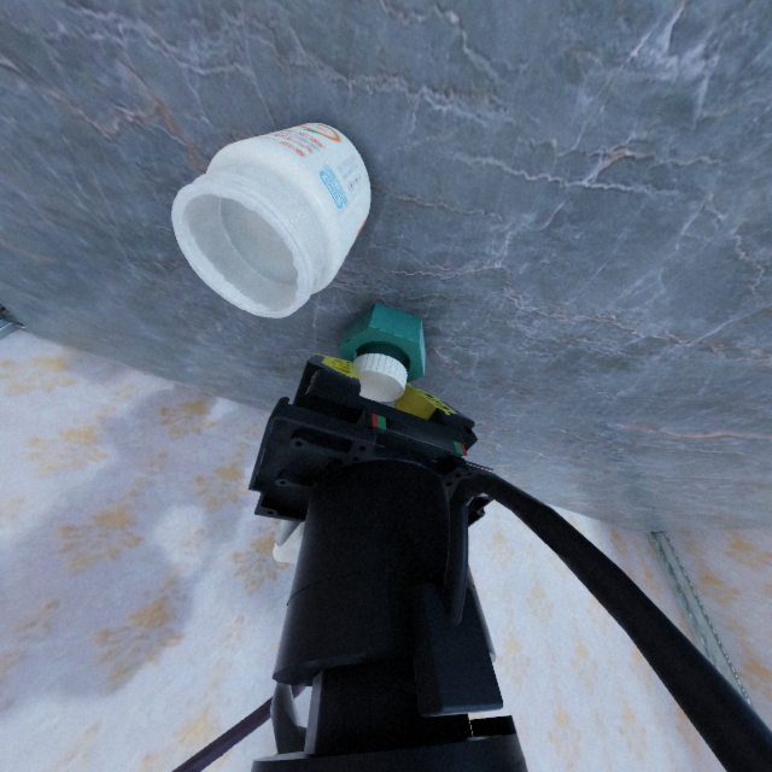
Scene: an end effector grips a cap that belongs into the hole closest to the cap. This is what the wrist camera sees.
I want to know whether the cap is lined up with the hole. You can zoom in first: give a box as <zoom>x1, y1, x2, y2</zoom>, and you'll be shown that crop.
<zoom>310, 290, 440, 420</zoom>
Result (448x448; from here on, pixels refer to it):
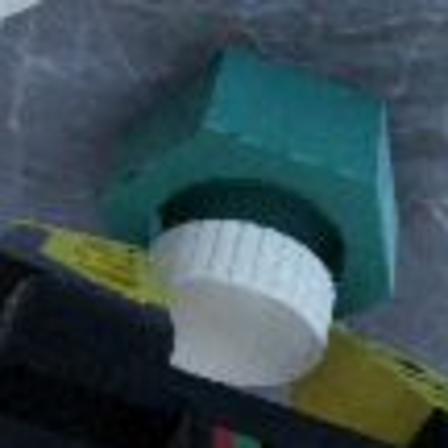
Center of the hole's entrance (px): (247, 253)
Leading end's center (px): (240, 282)
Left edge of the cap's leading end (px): (147, 260)
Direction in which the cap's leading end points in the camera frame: [0.18, -0.83, 0.53]
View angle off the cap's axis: 55 degrees
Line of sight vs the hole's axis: 48 degrees
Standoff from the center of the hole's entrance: 2.6 mm
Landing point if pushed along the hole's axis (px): (241, 273)
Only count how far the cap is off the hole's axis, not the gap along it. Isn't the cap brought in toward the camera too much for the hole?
No
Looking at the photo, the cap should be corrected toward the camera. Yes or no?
Yes
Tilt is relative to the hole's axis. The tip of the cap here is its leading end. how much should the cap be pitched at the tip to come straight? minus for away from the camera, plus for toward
-5°
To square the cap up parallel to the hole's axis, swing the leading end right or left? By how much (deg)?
2 degrees left
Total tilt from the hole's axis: 6 degrees
